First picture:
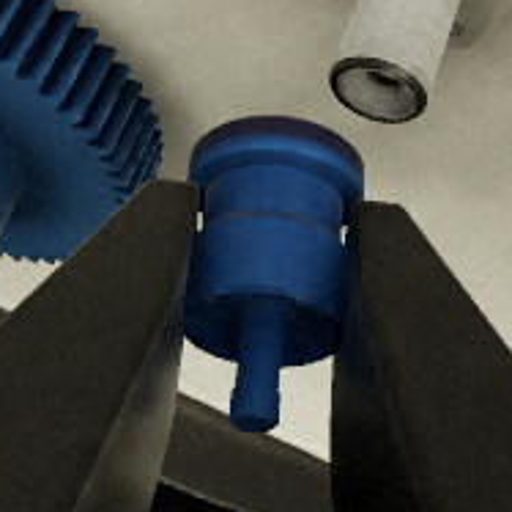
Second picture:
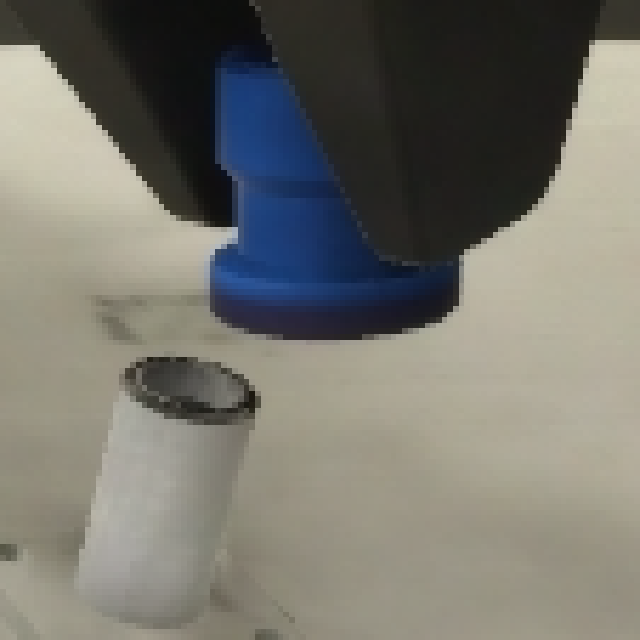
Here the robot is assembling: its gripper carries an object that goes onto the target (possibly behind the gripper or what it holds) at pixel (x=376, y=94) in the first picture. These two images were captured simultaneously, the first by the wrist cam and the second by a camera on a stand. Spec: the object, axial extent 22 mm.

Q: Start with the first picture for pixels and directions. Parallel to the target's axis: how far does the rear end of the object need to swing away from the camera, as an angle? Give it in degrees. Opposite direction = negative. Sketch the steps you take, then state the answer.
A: If it were straight, the object would be seen about 61° from end-on
It's seen about 56° from end-on
Its rear end leans 61 - 56 = 5° towards the camera, so its leading end points away from the camera
=> 5
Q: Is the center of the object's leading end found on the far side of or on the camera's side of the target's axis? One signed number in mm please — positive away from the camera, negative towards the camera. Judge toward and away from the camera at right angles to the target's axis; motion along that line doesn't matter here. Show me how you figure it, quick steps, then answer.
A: The first picture: leading end at (277, 163), target at (376, 94)
The second picture: leading end at (332, 308), target at (191, 384)
Let g be the gap along the axis, d the offset away from the first picture's camera, and s the offset to the right in the first picture
s ≈ -5.5 mm
In the first picture it looks 8.0 mm out along the axis: 0.83 g + 0.55 d + 0.02 s = 8.0
In the second picture it looks 6.9 mm across the axis (right is positive): 0.72 d - 0.69 s = 6.9
Solving: g = 6.9 mm, d = 4.3 mm
=> 4.3
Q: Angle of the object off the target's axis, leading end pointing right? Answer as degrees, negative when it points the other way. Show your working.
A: Leading end at (277, 163)
20 mm back along its center line: (255, 395)
If it were straight, that would be at (188, 387)
The difference has a component of 66.0 px right
At about 13.81 px/mm, that's 66.0 / 13.81 = 4.8 mm
Its rear end leans asin(4.8 / 20) = 14° that way, so its leading end points left
=> -14
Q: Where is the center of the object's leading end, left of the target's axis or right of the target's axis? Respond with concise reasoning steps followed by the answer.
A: Leading end at (277, 163), target at (376, 94)
Gap along the axis ≈ 7.0 mm
Pushed straight on, it lands at (304, 96)
Its miss has a component of 66.2 px left
Scale that way ≈ 11.96 px/mm
Offset = 66.2 / 11.96 = 5.5 mm
=> Left
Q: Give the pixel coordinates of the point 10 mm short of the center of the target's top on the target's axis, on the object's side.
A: (339, 195)
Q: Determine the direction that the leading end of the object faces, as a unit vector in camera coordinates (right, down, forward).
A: [0.08, -0.78, 0.62]
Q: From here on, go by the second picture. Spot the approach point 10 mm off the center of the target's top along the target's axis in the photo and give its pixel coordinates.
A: (229, 230)
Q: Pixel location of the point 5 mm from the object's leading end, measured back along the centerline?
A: (334, 224)
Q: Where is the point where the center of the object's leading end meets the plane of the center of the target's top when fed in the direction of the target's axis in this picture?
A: (303, 415)
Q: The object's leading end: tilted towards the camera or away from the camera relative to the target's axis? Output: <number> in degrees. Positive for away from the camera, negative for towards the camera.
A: -6
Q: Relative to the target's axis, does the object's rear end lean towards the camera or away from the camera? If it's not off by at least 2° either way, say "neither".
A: Away
